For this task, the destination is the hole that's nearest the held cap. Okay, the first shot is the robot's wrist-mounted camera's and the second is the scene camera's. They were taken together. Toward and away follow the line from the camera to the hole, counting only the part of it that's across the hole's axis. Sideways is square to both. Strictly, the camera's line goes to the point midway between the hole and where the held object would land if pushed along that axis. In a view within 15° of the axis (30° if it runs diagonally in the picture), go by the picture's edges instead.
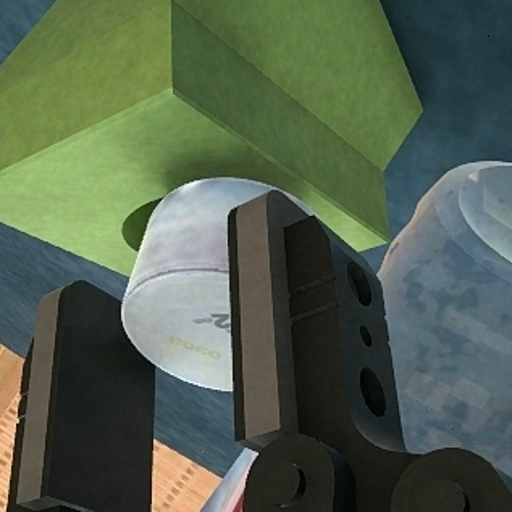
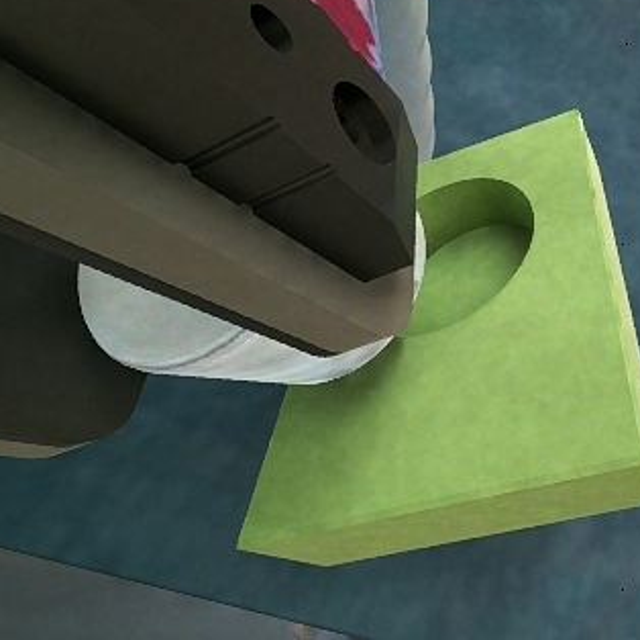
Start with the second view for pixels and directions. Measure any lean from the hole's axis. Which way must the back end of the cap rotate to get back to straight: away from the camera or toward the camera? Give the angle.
Away from the camera, 17°
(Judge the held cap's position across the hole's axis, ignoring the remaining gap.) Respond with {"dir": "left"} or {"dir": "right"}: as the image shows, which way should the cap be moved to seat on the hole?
{"dir": "right"}
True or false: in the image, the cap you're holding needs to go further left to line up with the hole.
False
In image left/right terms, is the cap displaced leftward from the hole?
Yes
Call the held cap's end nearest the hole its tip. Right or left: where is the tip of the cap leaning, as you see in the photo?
right
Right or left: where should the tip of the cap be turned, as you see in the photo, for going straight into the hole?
left
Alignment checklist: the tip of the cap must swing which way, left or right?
left
